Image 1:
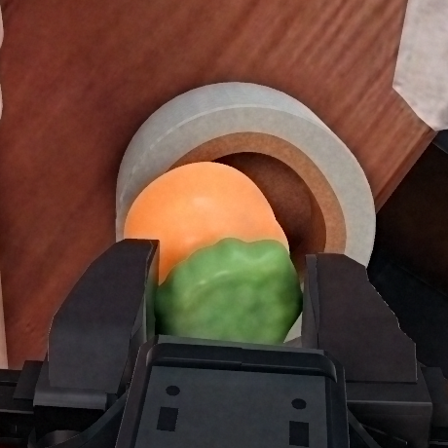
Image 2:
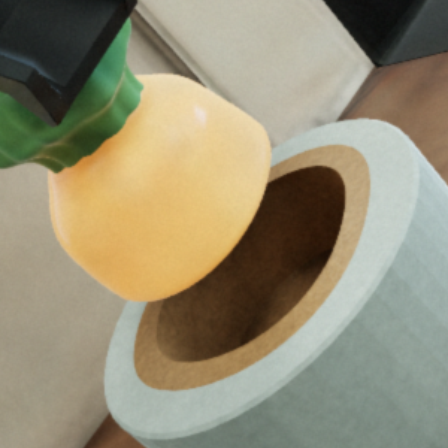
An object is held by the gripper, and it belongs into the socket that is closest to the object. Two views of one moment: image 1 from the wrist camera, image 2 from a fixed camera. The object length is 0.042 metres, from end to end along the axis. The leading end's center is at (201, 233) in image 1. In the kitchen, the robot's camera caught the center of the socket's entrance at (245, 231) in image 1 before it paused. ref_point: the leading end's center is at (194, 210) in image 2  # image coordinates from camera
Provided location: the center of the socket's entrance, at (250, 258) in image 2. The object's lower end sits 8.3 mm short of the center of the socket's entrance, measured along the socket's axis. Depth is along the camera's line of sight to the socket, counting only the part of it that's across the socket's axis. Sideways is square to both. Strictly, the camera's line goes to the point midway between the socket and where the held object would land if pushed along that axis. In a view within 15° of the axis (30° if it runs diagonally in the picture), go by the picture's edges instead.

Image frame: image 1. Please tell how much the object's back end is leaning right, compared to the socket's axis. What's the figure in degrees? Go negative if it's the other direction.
2
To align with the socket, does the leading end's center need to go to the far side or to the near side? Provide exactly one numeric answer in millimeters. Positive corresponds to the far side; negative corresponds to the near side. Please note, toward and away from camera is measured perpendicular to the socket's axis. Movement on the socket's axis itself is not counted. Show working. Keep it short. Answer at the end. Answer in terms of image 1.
Image 1: leading end at (201, 233), socket at (245, 231)
Image 2: leading end at (194, 210), socket at (250, 258)
Let g be the gap along the axis, d the offset away from image 1's camera, and s the offset to the right in image 1
s ≈ -10.7 mm
In image 1 it looks -3.5 mm out along the axis: 0.36 g + 0.93 d + 0.06 s = -3.5
In image 2 it looks 13.0 mm out along the axis: 0.89 g - 0.26 d - 0.37 s = 13.0
Solving: g = 8.3 mm, d = -6.3 mm
So: 6.3
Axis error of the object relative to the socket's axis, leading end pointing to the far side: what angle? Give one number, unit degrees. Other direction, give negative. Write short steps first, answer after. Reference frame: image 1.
If it were straight, the object would be seen about 20° from end-on
It's seen about 28° from end-on
Its back end leans 28 - 20 = 8° to the far side, so its leading end points to the near side
So: -8
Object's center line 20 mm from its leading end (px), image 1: (215, 271)
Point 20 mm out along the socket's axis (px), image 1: (256, 259)
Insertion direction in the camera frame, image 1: [0.03, -0.24, 0.97]
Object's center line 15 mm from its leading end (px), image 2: (134, 161)
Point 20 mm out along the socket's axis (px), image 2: (171, 179)
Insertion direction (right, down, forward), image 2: [0.61, 0.69, 0.38]
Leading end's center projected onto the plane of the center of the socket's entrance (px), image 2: (224, 240)
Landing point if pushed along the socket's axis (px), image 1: (198, 222)
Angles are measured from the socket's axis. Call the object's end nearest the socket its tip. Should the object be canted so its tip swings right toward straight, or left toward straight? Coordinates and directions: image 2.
Left
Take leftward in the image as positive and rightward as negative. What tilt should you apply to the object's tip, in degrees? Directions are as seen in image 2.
5°
